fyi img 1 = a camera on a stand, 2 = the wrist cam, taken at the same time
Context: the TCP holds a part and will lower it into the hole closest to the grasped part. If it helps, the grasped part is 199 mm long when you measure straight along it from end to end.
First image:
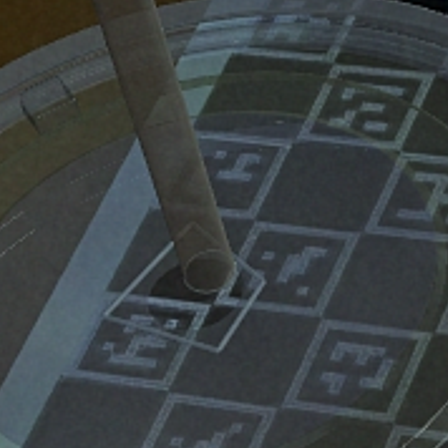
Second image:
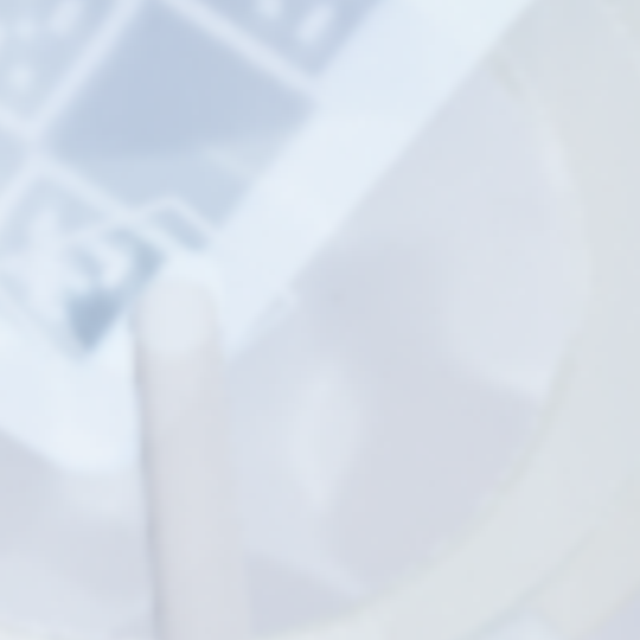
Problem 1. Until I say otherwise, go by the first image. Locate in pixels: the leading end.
[209, 272]
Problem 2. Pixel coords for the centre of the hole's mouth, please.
[183, 286]
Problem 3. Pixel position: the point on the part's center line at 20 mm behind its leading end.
[174, 159]
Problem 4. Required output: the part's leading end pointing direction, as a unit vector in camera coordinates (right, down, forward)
[0.17, 0.56, 0.81]
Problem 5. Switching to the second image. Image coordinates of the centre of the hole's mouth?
[126, 320]
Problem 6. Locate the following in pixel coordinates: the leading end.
[174, 316]
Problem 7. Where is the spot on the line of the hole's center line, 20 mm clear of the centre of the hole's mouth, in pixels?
[103, 512]
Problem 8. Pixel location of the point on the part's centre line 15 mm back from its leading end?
[187, 462]
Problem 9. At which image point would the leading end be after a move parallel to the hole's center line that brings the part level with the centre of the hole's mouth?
[178, 277]
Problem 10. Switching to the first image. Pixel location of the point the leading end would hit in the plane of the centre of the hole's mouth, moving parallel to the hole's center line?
[217, 297]
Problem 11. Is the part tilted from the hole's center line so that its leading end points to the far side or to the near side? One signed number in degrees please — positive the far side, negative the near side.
7
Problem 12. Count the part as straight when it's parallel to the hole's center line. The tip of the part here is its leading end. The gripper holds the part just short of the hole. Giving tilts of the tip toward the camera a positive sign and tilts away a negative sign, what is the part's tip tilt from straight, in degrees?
-7°
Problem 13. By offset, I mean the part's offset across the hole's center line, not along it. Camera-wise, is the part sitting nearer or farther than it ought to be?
nearer
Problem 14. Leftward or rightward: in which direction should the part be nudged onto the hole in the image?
Leftward
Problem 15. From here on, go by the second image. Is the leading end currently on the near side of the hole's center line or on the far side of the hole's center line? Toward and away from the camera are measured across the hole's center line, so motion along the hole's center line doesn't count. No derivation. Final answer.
Near side
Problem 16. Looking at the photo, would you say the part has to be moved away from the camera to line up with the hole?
Yes
